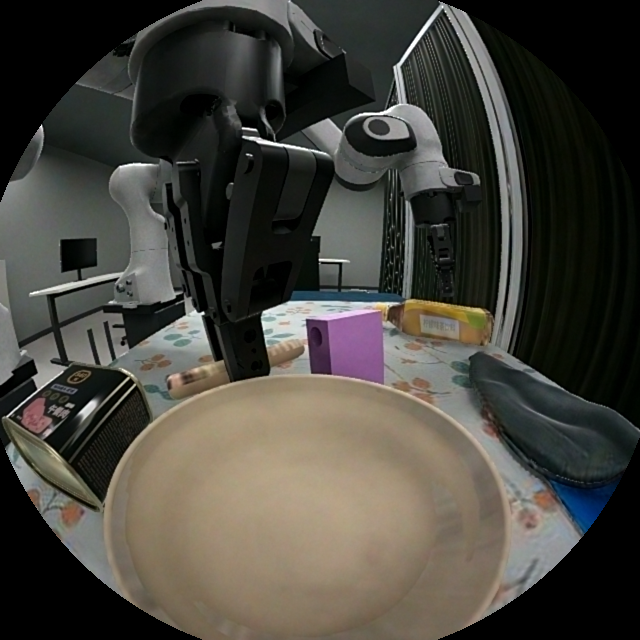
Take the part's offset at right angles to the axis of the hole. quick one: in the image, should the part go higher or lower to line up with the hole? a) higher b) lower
a
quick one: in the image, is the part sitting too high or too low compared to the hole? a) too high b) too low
b
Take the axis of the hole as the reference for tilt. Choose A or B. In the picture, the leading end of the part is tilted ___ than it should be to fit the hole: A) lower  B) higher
B
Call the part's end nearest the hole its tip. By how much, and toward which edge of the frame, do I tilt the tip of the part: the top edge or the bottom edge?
5° toward the bottom edge
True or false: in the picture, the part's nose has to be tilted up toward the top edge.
False
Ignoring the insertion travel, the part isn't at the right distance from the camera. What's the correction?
Bring it closer to the camera.
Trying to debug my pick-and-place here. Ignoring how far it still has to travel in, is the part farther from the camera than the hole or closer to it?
Farther
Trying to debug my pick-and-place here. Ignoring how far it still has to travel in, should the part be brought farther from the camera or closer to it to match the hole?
Closer
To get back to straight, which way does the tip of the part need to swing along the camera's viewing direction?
Toward the camera
